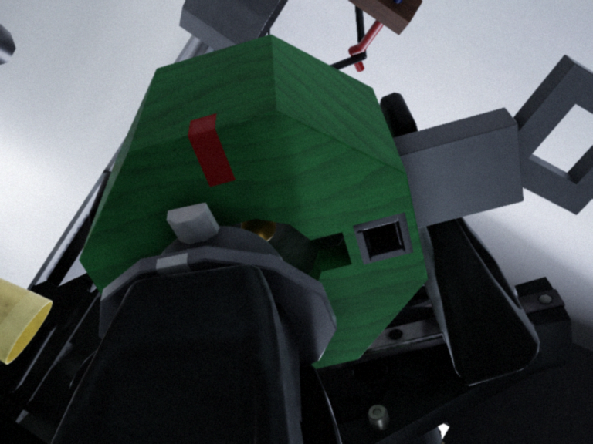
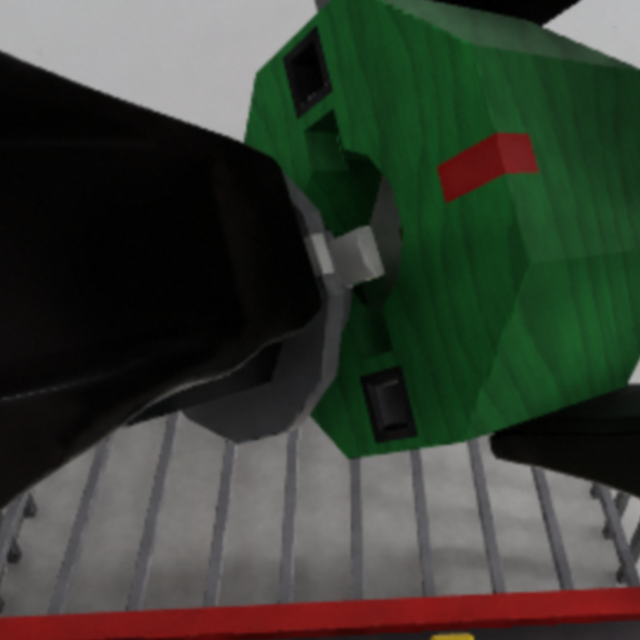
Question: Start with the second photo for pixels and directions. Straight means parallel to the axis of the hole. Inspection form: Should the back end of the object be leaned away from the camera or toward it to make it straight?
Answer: The back end should be leaned 12.2° away from the camera.
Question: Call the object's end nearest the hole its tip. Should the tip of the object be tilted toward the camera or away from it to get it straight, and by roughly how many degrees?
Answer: Toward the camera, 12.2°
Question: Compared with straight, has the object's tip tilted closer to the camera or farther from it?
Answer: Farther from the camera.
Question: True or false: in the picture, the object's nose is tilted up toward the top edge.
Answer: True
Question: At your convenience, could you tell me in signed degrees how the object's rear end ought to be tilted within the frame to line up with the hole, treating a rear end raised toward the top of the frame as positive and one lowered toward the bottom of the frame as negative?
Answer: +1.8°
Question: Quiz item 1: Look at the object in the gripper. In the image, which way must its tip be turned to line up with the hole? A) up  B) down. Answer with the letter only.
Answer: B
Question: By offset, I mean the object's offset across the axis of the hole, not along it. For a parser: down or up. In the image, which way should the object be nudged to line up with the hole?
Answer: up
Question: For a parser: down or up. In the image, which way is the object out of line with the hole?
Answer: down
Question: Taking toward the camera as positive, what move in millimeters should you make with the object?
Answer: 6.9 mm
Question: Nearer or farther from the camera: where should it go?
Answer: nearer
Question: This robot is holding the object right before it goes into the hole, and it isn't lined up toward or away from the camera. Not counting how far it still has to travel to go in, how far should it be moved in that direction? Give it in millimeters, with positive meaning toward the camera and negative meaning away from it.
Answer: +6.9 mm
